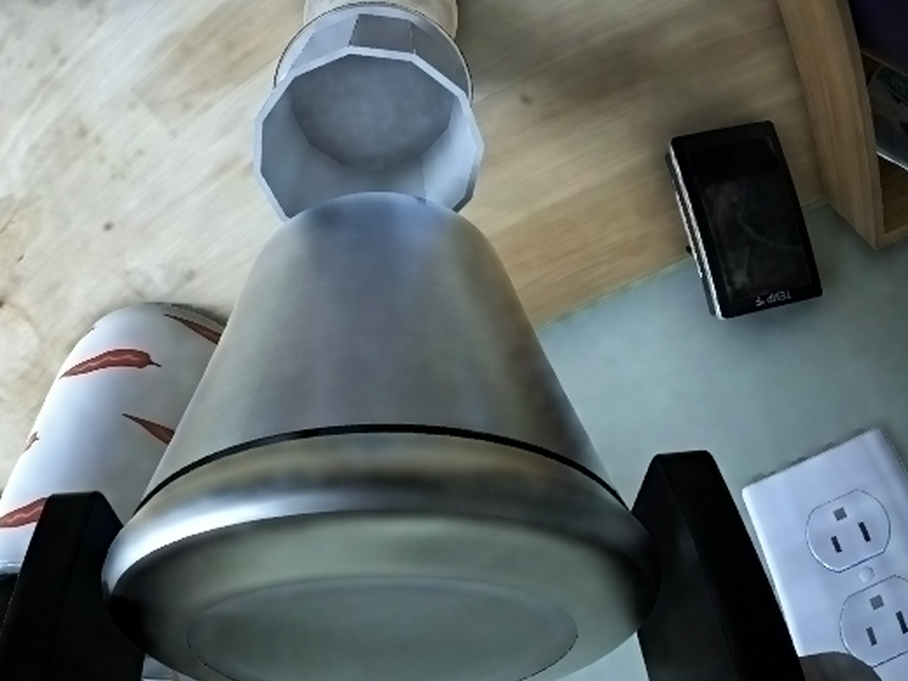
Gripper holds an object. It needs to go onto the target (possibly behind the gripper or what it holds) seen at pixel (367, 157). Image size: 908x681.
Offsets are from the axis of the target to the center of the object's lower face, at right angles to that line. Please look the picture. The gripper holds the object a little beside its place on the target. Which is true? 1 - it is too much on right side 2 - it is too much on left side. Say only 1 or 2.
1
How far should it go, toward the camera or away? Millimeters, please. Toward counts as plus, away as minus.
+23 mm
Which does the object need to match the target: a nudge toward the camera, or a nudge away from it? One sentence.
It needs a nudge toward the camera.
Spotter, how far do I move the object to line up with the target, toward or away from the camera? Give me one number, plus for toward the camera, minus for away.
+23 mm
